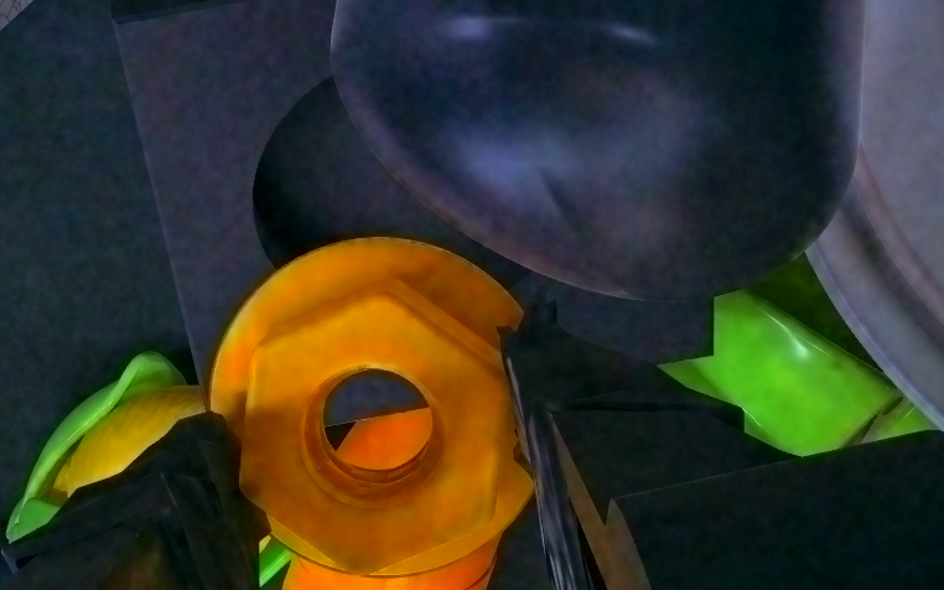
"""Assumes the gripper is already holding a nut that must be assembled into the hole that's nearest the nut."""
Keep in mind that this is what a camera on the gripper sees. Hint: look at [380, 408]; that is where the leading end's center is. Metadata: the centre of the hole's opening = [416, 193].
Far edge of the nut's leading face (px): [414, 572]
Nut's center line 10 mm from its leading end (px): [373, 430]
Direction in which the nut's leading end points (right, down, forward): [0.11, -0.14, 0.98]
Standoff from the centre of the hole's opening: 27.3 mm
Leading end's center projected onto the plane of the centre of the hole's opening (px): [345, 250]

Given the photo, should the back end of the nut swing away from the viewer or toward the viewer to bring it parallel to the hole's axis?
Away

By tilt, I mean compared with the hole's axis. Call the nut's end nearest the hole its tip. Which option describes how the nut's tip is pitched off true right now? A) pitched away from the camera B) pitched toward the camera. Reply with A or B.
A

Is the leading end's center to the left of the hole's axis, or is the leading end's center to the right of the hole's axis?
Left

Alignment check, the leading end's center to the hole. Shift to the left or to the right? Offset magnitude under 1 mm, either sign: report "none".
Right

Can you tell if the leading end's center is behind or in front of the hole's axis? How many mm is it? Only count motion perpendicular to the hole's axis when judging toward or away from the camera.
5.1 mm behind
